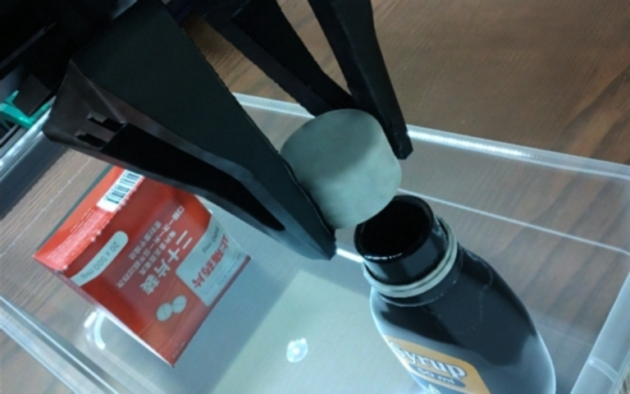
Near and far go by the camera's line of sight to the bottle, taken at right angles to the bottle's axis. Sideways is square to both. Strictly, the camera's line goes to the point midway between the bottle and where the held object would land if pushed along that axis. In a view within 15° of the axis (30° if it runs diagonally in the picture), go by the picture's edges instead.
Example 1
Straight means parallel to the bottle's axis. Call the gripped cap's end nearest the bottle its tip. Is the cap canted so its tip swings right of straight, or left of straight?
Left

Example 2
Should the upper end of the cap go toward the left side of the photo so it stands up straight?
Yes

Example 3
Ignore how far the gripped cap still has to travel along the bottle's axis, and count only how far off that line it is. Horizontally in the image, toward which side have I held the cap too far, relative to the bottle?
The left.
